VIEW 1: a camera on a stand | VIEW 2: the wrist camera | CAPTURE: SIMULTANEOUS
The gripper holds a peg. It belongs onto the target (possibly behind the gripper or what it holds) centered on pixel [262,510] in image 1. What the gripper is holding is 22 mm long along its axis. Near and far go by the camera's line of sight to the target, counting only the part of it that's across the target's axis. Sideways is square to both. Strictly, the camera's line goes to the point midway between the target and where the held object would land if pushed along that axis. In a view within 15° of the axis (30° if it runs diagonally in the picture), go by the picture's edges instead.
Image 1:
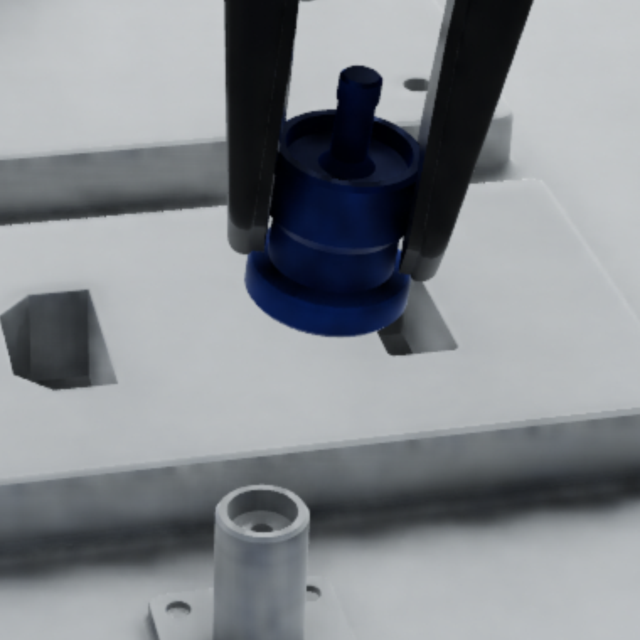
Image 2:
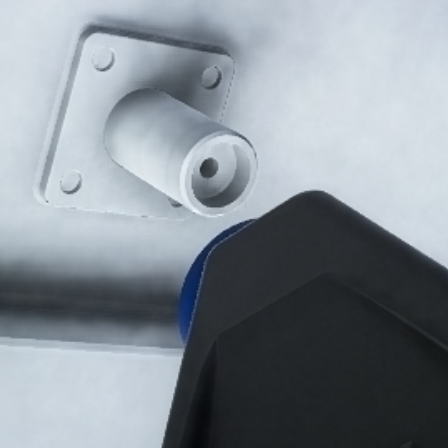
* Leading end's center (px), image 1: (325, 291)
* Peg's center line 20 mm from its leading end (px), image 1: (358, 91)
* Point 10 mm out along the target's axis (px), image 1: (265, 416)
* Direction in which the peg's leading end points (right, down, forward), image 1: [-0.12, 0.83, 0.54]
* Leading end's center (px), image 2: (253, 300)
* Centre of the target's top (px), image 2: (221, 175)
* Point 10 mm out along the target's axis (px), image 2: (280, 209)
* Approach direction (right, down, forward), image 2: [-0.55, -0.26, 0.79]
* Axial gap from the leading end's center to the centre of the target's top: 18.3 mm
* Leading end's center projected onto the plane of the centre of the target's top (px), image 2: (146, 227)
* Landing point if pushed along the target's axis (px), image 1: (317, 465)
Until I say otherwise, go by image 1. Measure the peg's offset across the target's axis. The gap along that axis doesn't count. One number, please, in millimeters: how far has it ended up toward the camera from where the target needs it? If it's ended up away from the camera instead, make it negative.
-7.2 mm
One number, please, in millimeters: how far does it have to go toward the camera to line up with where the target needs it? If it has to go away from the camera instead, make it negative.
+7.2 mm
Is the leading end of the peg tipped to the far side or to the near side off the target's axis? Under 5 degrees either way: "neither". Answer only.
neither
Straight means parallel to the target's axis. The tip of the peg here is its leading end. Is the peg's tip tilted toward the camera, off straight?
No.
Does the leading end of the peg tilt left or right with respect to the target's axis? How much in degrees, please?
Left, 6 degrees
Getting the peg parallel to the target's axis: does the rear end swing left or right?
Left
